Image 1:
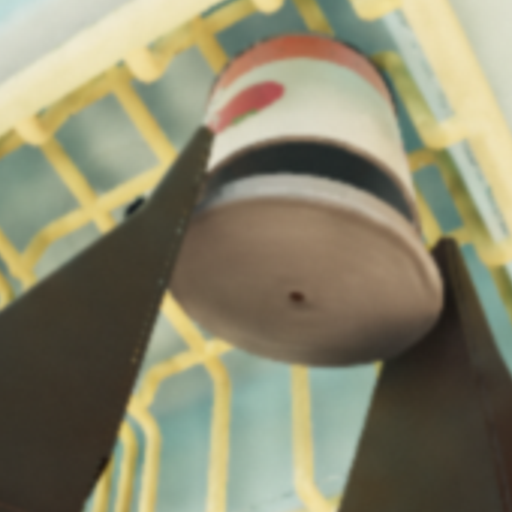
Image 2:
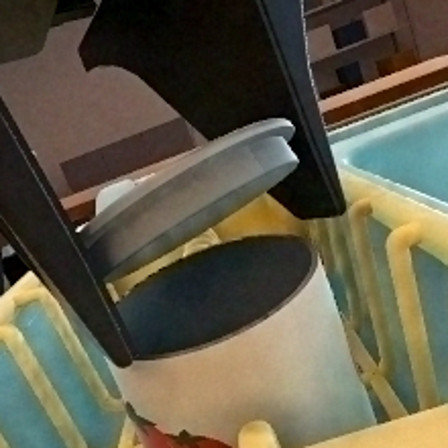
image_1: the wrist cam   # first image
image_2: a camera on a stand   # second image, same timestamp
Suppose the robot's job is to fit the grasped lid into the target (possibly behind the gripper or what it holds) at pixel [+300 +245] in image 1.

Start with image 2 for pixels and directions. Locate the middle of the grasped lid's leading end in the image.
(202, 225)
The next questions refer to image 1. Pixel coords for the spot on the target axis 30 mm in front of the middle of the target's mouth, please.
(302, 348)
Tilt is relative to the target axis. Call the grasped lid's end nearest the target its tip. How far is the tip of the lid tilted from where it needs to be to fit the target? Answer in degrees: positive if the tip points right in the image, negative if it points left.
+10°
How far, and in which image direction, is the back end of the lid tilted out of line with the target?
10° to the left
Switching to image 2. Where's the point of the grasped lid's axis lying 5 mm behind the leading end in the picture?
(188, 202)
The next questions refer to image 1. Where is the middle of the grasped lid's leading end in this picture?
(305, 259)
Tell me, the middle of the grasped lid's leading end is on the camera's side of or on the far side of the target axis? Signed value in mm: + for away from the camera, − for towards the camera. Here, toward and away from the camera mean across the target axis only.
-4.8
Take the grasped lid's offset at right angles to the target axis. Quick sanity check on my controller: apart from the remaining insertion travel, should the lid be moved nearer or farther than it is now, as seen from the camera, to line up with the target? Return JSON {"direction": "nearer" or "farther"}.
{"direction": "farther"}
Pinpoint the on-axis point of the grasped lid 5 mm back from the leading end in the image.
(300, 283)
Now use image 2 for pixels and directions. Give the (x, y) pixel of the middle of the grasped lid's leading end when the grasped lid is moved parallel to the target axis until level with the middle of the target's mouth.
(225, 285)
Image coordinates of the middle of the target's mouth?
(206, 285)
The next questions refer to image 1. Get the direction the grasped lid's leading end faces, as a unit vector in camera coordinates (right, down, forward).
[0.17, -0.76, 0.62]
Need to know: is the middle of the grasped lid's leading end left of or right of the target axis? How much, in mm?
0.8 mm right
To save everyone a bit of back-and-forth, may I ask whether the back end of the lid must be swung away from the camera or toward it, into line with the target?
Toward
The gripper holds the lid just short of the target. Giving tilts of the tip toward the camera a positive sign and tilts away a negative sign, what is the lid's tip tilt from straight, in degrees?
+19°
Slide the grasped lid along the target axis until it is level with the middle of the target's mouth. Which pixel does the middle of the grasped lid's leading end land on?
(304, 222)
